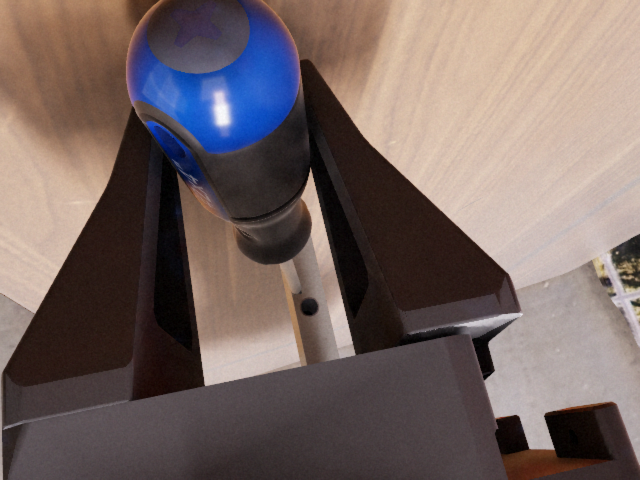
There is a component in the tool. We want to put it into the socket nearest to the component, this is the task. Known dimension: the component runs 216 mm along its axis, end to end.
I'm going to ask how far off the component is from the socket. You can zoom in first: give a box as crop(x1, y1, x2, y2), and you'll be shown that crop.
crop(220, 260, 320, 360)
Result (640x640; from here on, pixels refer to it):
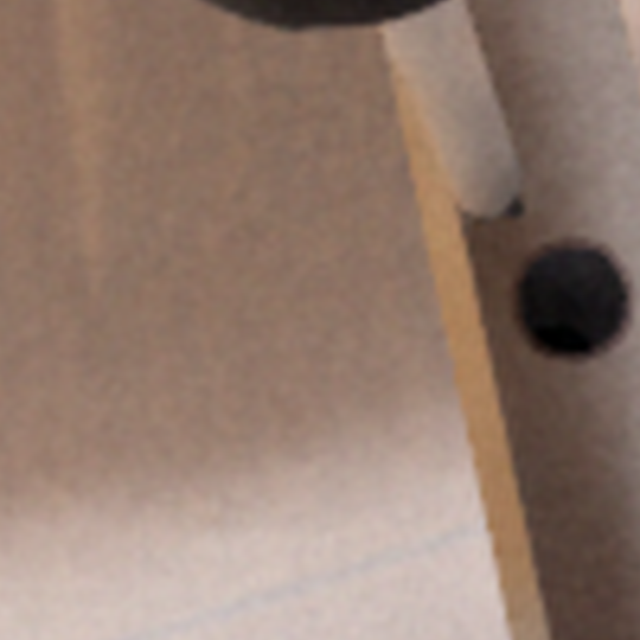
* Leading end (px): (495, 207)
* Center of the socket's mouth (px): (573, 299)
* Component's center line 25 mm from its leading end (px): (470, 138)
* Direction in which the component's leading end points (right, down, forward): [0.04, 0.30, 0.95]
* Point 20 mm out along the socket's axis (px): (589, 244)
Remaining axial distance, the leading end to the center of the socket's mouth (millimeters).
Can't tell exactly from nearly end-on: roughly 0 to 20 mm. A look from the side would help.
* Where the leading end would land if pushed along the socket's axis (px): (490, 235)
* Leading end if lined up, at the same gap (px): (580, 273)
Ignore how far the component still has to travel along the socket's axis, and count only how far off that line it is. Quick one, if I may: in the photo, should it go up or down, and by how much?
Down, 5.5 mm
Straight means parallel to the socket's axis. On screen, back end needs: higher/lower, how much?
Higher, 2°
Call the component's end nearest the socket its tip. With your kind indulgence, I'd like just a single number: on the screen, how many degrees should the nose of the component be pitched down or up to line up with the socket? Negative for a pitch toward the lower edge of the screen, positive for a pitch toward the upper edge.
-2°
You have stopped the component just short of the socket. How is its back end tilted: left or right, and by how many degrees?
Left, 7°
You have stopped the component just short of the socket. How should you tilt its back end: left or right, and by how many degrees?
Right, 7°
